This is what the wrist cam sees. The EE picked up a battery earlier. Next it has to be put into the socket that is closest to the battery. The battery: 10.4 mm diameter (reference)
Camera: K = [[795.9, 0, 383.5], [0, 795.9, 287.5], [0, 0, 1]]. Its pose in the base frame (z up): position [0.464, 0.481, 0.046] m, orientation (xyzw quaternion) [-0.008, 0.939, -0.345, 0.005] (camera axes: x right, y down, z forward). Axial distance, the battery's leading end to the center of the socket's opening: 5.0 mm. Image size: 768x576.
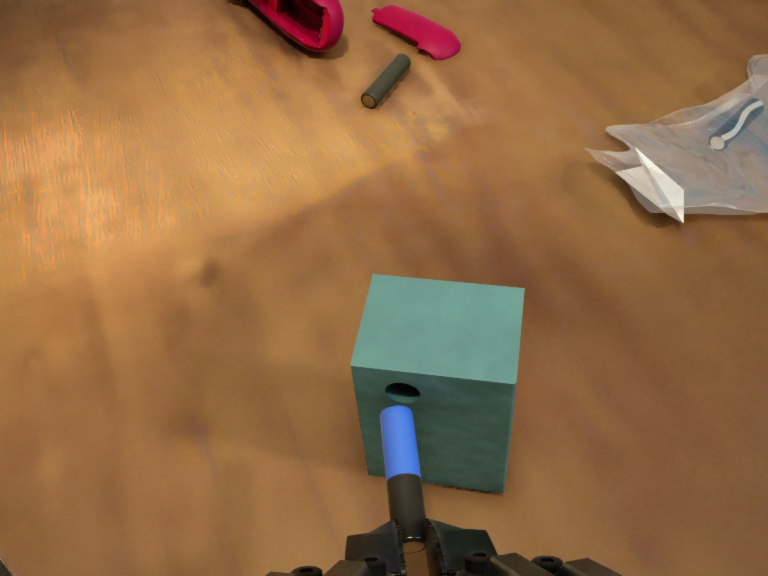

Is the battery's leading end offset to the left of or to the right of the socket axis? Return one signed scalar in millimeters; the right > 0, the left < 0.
-1.1
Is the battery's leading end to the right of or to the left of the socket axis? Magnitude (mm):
left, 1.1 mm
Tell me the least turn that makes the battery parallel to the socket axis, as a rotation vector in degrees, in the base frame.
[0, 0, -15]
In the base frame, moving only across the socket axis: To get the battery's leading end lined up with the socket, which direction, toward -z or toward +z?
+z
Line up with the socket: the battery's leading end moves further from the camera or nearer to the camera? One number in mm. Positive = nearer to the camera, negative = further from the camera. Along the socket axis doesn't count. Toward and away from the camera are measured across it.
3.0
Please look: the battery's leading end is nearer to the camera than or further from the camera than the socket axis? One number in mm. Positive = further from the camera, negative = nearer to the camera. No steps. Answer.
3.0
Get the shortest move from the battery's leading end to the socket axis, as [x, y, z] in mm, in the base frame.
[-1.3, 0.2, 2.9]
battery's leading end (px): x=395, y=410
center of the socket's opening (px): x=402, y=393
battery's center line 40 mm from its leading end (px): x=409, y=532
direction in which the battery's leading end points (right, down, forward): [-0.09, -0.76, 0.65]
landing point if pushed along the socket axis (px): x=398, y=397
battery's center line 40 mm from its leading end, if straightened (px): x=372, y=531
